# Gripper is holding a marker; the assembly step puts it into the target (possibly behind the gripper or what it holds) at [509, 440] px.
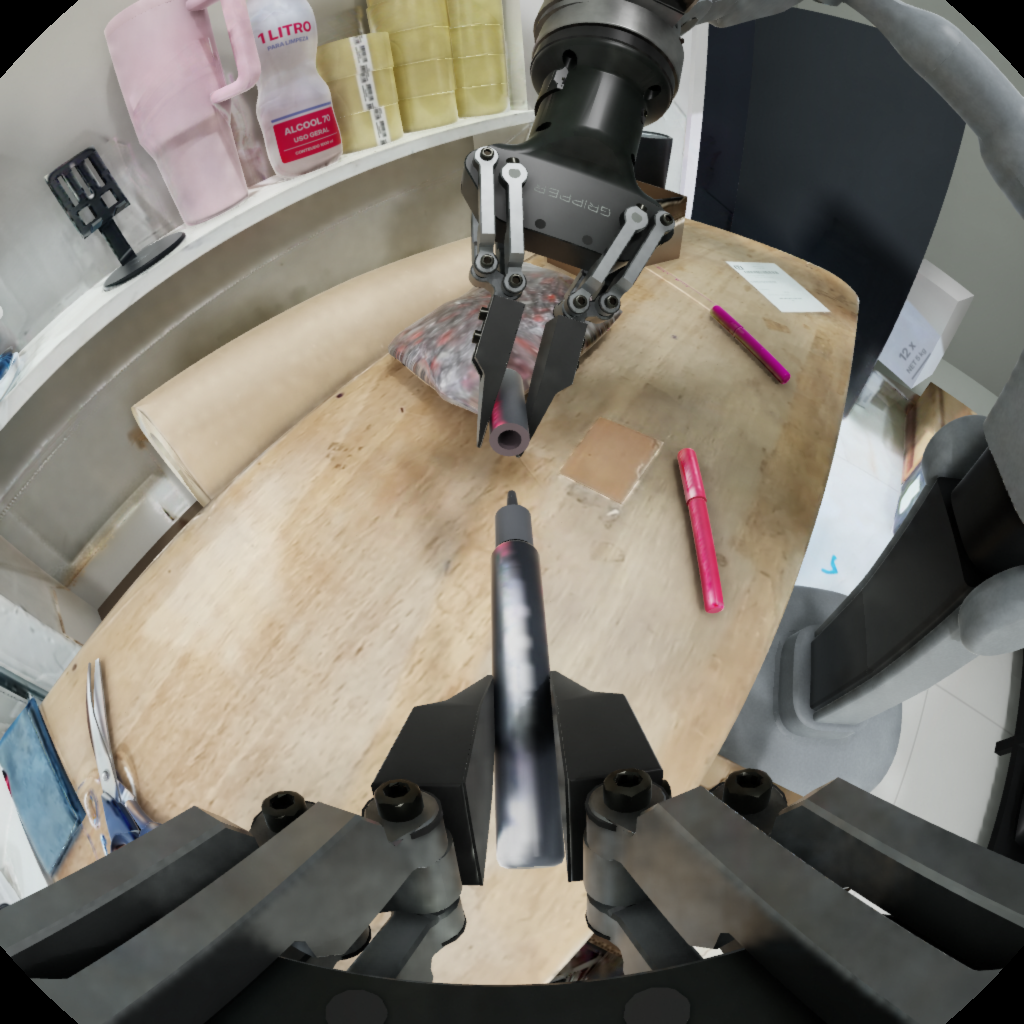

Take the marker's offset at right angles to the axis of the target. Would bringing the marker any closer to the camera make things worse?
No

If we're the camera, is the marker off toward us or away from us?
away from us
